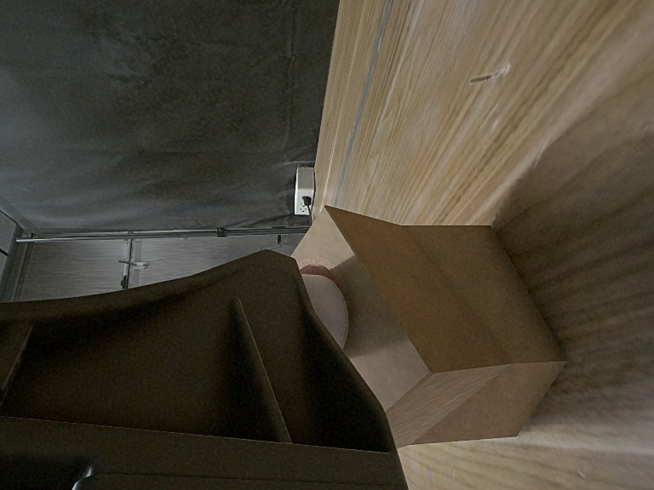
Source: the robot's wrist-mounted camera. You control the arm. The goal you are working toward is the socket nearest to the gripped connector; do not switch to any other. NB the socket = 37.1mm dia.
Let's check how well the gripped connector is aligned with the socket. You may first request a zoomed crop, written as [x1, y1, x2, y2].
[220, 200, 410, 390]
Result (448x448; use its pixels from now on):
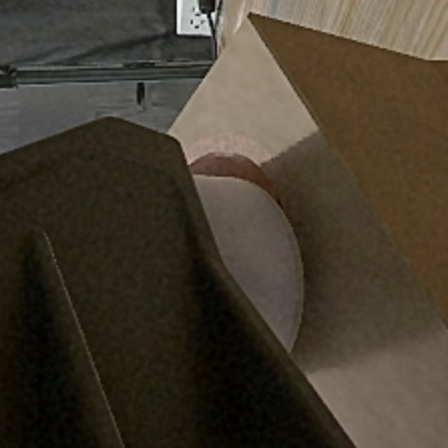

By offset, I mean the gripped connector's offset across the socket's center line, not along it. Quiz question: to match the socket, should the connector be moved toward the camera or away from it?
Away from it

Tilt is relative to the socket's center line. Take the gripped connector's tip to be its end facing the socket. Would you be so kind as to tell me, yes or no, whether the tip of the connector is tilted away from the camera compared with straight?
Yes

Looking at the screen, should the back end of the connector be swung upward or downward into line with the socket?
upward

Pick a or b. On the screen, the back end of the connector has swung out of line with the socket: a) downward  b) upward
a

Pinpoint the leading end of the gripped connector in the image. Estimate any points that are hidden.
(230, 283)

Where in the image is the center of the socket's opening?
(214, 261)

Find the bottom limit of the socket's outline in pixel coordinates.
(209, 376)

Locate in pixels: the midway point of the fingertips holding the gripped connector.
(78, 216)

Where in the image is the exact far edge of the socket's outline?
(150, 260)

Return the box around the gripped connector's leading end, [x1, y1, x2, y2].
[166, 177, 306, 392]

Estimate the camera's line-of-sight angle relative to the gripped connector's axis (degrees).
48 degrees

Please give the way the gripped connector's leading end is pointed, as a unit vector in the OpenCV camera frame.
[0.73, 0.09, 0.68]

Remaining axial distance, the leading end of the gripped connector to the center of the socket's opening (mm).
1.9 mm

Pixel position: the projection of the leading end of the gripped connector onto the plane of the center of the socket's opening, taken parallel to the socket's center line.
(239, 283)

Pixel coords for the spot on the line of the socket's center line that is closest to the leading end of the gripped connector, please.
(205, 261)
